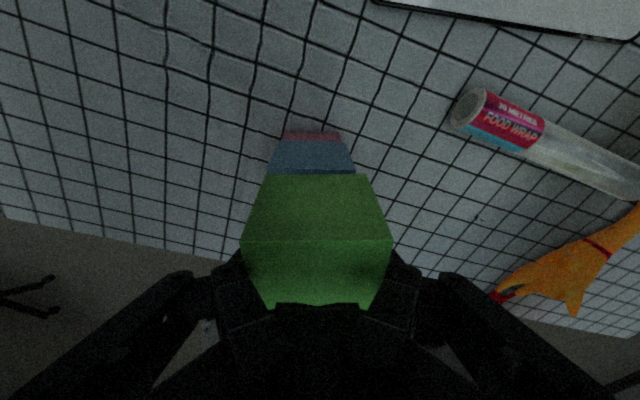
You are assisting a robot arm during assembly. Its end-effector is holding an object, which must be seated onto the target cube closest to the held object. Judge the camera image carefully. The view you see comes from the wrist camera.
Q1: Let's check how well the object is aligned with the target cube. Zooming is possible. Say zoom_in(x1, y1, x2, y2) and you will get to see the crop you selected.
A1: zoom_in(200, 120, 420, 340)
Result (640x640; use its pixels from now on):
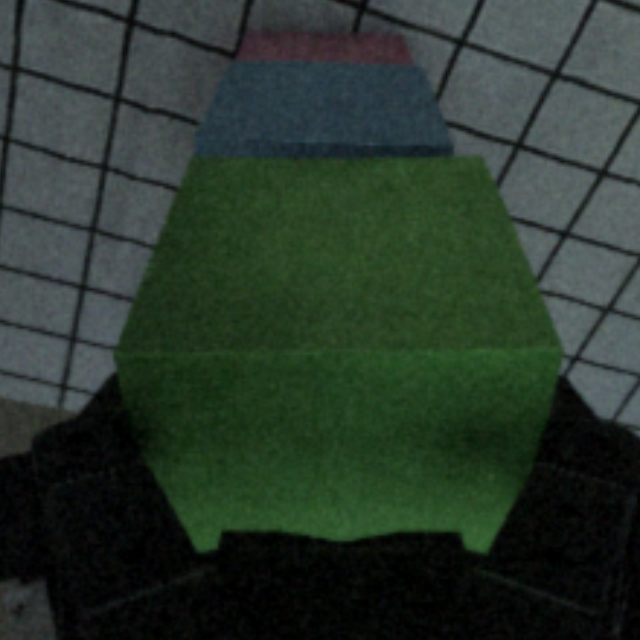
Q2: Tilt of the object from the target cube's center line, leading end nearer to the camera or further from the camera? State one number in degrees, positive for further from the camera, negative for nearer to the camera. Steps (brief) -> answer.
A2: Leading end at (338, 269)
50 mm back along its center line: (340, 407)
If it were straight, that would be at (338, 404)
The difference has a component of 3.0 px further from the camera
At about 3.4 px/mm, that's 3.0 / 3.4 = 0.9 mm
Its rear end leans asin(0.9 / 50) = 1° that way, so its leading end points nearer to the camera
Final answer: -1
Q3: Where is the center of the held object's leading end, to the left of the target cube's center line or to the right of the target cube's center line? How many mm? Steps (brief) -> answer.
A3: Leading end at (338, 269), target cube at (320, 255)
Gap along the axis ≈ 12.3 mm
Pushed straight on, it lands at (337, 245)
Its miss has a component of 17.0 px to the right
Scale that way ≈ 3.42 px/mm
Offset = 17.0 / 3.42 = 5.0 mm
Final answer: 5.0 mm right
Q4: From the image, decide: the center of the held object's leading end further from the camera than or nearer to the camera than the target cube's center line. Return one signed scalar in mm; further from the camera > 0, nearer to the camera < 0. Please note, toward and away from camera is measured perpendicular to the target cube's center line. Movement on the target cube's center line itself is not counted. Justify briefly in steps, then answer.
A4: Leading end at (338, 269), target cube at (320, 255)
Gap along the axis ≈ 12.3 mm
Pushed straight on, it lands at (337, 245)
Its miss has a component of 10.1 px nearer to the camera
Scale that way ≈ 2.87 px/mm
Offset = 10.1 / 2.87 = 3.5 mm
Final answer: -3.5
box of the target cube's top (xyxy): [188, 137, 456, 351]
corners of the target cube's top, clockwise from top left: (188, 137), (456, 145), (428, 351), (207, 346)
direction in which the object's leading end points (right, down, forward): [-0.02, -0.54, 0.84]
